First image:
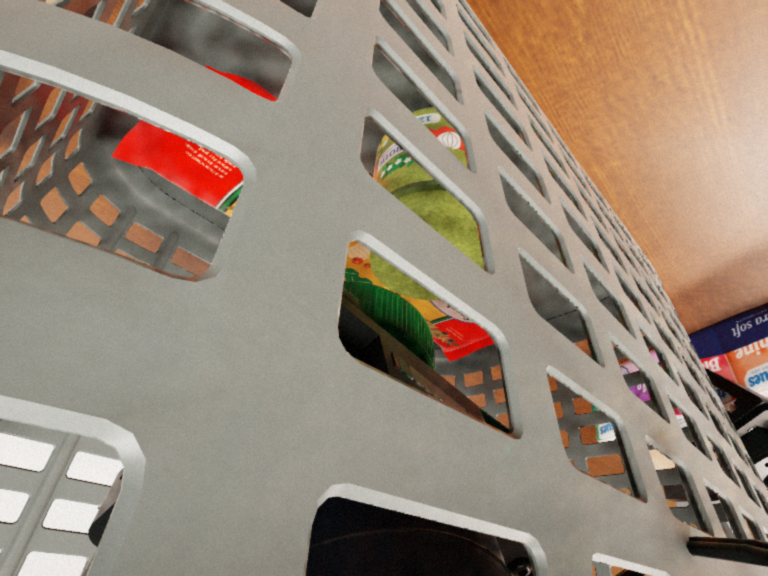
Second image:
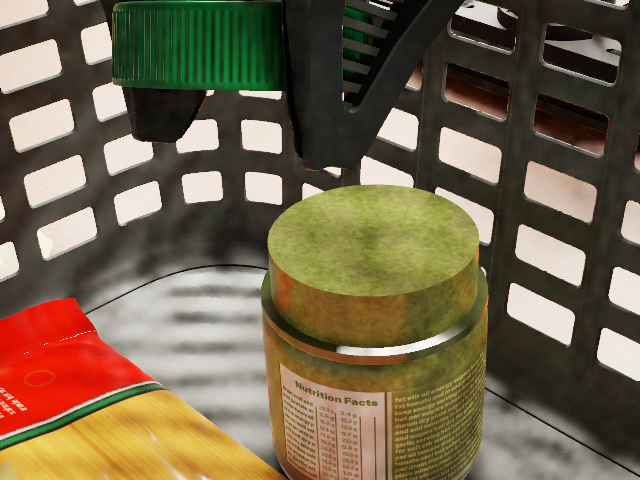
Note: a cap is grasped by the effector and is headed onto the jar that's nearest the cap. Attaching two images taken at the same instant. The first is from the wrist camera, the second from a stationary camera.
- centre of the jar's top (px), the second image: (372, 235)
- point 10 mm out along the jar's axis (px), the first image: (433, 281)
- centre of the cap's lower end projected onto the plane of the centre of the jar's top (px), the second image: (256, 238)
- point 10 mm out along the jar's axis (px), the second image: (372, 204)

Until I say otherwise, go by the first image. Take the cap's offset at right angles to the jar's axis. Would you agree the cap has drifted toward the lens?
No

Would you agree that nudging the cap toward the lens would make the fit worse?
No

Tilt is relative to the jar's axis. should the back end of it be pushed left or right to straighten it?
left

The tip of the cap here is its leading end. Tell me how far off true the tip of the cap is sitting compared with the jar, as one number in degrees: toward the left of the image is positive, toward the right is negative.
2°
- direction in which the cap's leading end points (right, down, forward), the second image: [-0.01, 0.98, 0.18]
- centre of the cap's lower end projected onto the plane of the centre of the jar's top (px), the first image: (362, 260)

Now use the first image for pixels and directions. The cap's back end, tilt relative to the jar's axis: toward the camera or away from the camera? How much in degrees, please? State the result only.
toward, 22°
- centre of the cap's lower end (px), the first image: (350, 350)

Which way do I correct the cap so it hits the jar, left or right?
right

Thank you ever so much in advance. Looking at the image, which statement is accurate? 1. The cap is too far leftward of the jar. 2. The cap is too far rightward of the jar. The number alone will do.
1
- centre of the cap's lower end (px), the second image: (243, 85)
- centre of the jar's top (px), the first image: (433, 264)
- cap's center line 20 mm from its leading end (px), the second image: (243, 6)

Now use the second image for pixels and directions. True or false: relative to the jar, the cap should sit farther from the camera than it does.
False

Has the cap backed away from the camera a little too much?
Yes
